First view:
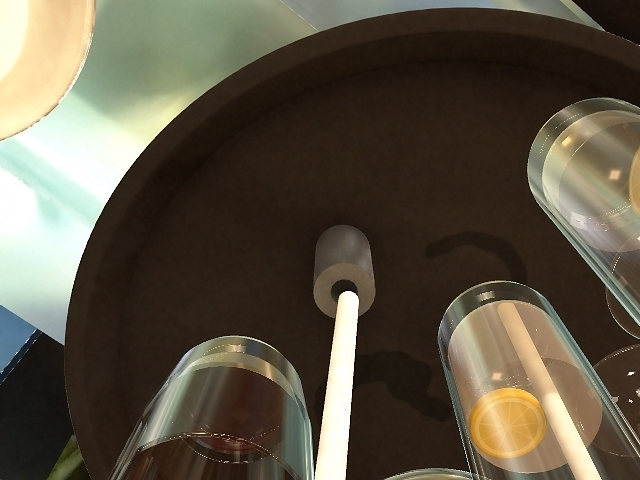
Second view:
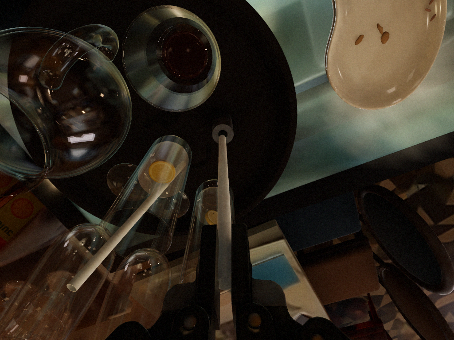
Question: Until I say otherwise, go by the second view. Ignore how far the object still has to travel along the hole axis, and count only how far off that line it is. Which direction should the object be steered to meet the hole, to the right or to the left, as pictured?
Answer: It should be steered to the right.

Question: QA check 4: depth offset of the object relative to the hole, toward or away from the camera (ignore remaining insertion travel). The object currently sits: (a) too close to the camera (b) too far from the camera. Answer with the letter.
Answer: b

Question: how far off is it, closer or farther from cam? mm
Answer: farther, 1.4 mm

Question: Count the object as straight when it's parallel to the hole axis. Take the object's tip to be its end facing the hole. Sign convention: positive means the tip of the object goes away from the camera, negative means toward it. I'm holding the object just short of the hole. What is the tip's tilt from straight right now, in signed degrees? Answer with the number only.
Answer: 4

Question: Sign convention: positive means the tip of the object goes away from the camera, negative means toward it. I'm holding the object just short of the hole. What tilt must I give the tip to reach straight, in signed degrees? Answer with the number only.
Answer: -4

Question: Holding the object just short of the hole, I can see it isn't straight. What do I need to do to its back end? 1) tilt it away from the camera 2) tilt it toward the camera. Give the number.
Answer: 1
